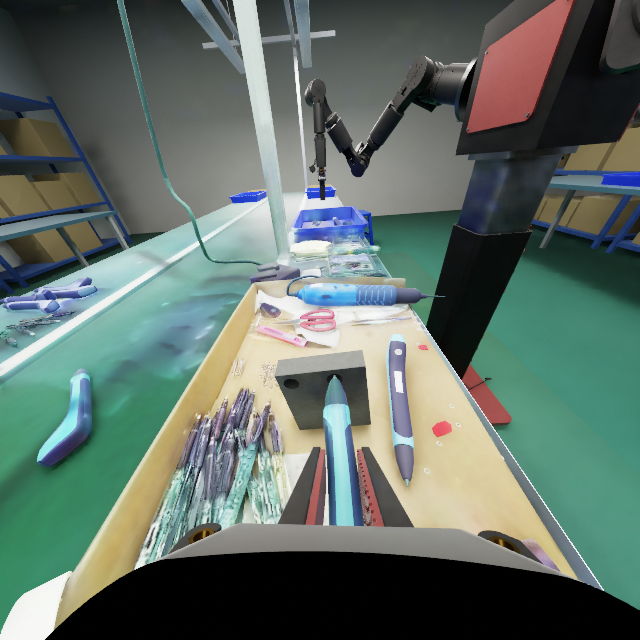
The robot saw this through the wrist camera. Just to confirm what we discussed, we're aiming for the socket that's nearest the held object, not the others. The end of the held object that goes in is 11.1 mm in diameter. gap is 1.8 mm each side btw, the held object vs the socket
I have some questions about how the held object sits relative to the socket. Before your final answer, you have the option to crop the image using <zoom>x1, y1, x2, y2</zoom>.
<zoom>300, 340, 400, 440</zoom>
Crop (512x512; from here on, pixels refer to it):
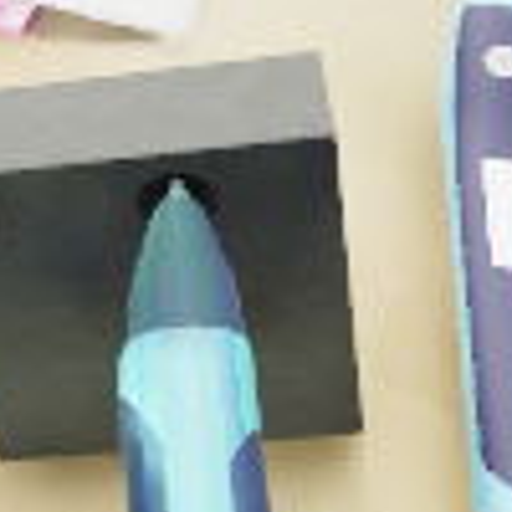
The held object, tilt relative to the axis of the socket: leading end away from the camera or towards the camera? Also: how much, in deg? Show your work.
If it were straight, the held object would be seen about 50° from end-on
It's seen about 54° from end-on
Its tail end leans 54 - 50 = 4° away from the camera, so its leading end points towards the camera
=> 4 degrees towards
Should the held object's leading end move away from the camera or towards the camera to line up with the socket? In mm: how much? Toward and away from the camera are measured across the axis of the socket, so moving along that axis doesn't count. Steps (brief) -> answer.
Leading end at [176, 181], socket at [177, 202]
Gap along the axis ≈ 3.8 mm
Pushed straight in, it lands at [176, 164]
Its miss has a component of 37.9 px towards the camera
Scale that way ≈ 3.83 px/mm
Offset = 37.9 / 3.83 = 9.9 mm
=> 9.9 mm away
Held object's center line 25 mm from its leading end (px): [182, 320]
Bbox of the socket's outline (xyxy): [135, 174, 219, 228]
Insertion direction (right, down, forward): [0.02, -0.58, 0.81]
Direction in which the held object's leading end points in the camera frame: [0.02, -0.64, 0.77]
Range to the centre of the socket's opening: 20.2 cm
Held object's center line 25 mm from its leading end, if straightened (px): [182, 313]
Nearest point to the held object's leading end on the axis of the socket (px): [178, 219]
